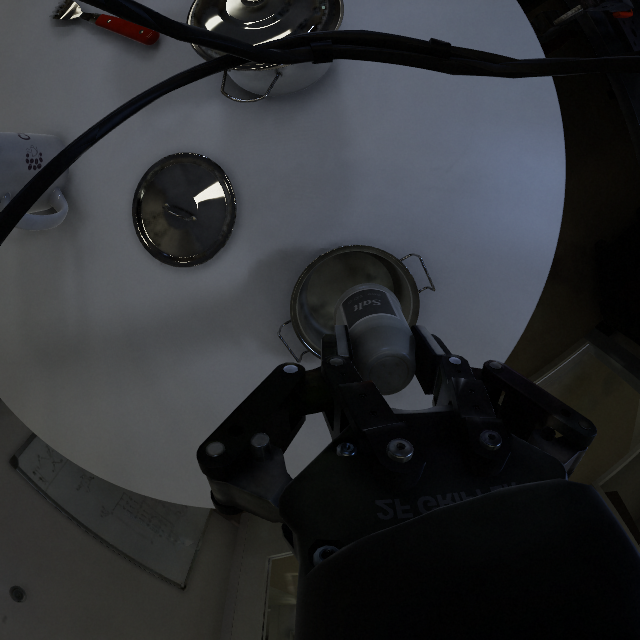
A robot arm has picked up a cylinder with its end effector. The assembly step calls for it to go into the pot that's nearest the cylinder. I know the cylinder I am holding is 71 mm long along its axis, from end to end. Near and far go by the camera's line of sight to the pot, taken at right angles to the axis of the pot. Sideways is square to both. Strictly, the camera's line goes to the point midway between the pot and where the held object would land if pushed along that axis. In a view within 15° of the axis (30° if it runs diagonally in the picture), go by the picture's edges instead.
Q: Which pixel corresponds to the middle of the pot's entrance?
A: [356, 310]
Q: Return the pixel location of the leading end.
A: [367, 315]
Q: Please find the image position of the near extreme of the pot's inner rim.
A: [334, 252]
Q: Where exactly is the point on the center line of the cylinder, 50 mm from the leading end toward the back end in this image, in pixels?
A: [380, 352]
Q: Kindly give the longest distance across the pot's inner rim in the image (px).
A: 125 px
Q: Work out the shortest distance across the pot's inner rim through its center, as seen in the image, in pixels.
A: 116 px
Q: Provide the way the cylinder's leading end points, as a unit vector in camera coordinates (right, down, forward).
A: [0.00, -0.39, 0.92]
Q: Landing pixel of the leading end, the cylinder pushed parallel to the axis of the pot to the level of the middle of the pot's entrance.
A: [361, 301]
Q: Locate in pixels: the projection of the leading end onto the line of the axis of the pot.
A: [360, 325]
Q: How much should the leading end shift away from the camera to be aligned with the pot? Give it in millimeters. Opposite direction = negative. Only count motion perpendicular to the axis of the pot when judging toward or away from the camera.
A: 5.5
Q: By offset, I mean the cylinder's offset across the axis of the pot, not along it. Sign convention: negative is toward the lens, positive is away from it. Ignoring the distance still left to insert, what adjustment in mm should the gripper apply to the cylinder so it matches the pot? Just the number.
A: 5.5
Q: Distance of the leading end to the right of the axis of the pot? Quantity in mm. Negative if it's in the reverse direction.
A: 6.3
